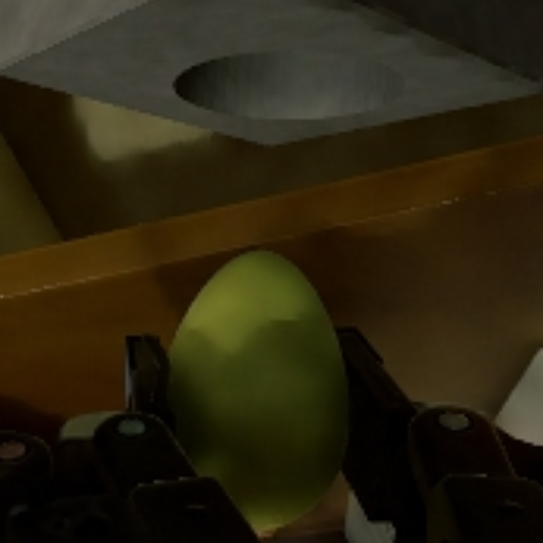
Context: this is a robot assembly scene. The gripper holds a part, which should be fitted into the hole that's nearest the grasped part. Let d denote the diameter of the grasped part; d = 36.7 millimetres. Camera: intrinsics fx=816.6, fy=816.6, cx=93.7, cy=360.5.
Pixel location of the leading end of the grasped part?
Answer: [261, 250]
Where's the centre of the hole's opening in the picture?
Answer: [286, 89]
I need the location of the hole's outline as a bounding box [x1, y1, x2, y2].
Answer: [174, 50, 405, 119]
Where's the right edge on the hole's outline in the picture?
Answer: [405, 90]
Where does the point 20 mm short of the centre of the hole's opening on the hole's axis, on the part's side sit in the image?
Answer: [277, 205]
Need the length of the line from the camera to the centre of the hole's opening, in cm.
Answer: 15.3 cm
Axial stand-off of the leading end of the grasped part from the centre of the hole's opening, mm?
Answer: 26.4 mm
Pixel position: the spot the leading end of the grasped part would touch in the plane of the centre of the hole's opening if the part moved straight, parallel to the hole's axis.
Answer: [272, 112]
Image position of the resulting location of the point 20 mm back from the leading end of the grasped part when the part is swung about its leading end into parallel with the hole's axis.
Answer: [254, 354]
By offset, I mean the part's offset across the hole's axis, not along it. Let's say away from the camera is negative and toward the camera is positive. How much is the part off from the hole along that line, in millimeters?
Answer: -14.4 mm
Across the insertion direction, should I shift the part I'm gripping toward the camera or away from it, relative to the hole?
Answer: I should shift it toward the camera.
